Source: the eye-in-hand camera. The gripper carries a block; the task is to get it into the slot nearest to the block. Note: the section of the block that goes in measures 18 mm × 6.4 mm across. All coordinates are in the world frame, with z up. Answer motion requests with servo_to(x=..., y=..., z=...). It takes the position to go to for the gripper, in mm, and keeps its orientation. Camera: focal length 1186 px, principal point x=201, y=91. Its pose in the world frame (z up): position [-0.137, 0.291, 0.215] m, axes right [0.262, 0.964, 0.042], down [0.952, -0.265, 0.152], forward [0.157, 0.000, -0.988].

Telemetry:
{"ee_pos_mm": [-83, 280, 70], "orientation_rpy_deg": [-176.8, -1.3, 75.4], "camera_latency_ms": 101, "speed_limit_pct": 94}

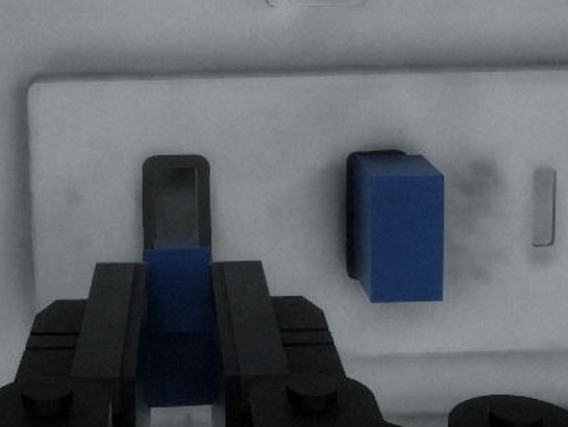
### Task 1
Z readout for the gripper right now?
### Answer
70
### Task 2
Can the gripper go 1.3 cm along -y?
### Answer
servo_to(x=-83, y=267, z=70)
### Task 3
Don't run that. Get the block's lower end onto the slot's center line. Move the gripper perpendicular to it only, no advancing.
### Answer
servo_to(x=-85, y=281, z=70)
